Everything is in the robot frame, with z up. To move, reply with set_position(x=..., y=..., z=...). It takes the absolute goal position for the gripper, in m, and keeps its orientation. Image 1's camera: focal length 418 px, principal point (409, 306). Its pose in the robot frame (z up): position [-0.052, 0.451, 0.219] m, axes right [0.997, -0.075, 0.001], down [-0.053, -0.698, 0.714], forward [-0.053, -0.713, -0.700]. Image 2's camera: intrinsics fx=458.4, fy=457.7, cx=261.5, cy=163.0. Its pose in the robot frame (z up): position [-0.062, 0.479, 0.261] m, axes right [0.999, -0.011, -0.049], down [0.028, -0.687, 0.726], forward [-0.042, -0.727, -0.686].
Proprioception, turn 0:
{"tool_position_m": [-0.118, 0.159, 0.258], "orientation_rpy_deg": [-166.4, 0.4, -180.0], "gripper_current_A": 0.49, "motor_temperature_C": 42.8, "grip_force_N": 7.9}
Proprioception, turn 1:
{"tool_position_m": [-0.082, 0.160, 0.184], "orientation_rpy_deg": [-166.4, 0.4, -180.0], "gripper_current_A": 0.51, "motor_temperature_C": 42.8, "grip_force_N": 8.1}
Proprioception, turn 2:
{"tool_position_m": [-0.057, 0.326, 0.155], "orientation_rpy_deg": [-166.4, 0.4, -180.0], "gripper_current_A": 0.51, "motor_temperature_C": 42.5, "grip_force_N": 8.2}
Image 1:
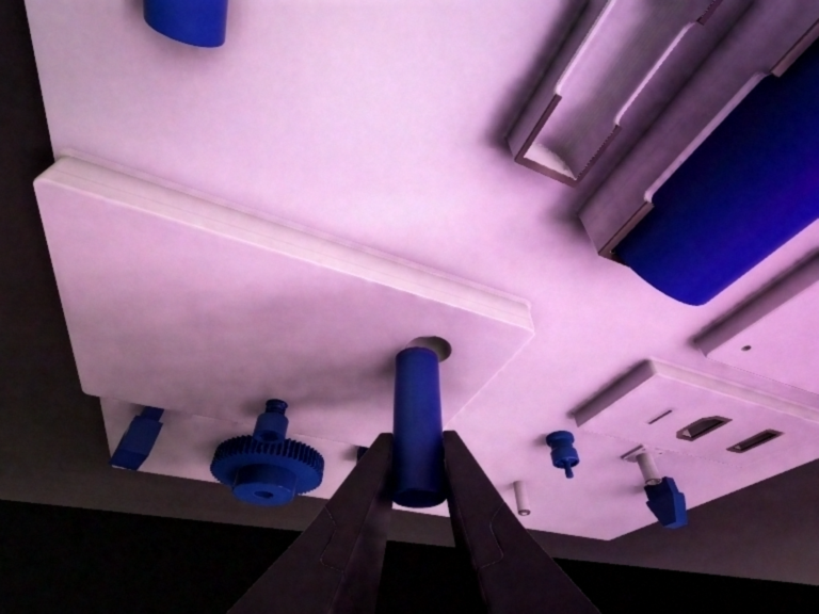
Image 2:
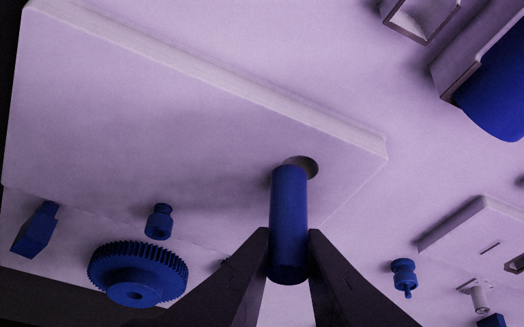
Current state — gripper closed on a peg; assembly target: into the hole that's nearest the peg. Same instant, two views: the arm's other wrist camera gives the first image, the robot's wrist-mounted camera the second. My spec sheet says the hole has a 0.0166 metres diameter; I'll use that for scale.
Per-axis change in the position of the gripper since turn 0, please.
[0.061, 0.167, -0.103]
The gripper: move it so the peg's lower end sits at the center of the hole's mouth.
set_position(x=-0.053, y=0.329, z=0.154)
